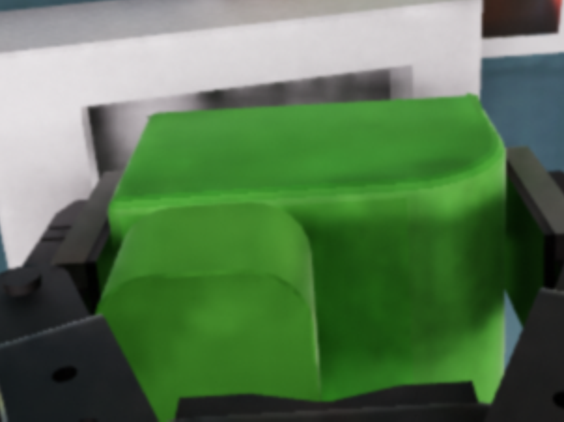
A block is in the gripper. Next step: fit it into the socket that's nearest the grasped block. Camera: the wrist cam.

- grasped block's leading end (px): [321, 248]
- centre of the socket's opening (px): [263, 230]
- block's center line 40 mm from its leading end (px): [329, 379]
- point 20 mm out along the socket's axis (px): [281, 286]
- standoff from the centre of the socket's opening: 9 mm
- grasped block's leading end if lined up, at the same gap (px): [271, 254]
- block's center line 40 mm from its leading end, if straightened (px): [378, 387]
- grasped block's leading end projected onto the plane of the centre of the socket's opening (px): [311, 225]
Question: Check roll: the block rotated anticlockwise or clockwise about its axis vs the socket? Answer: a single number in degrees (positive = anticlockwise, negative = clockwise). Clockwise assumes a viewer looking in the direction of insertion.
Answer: 0
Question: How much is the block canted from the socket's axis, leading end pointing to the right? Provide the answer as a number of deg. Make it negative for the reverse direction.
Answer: +10
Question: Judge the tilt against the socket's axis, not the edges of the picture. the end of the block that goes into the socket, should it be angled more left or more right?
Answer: left
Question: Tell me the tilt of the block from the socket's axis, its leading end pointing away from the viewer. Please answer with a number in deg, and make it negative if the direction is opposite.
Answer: +6
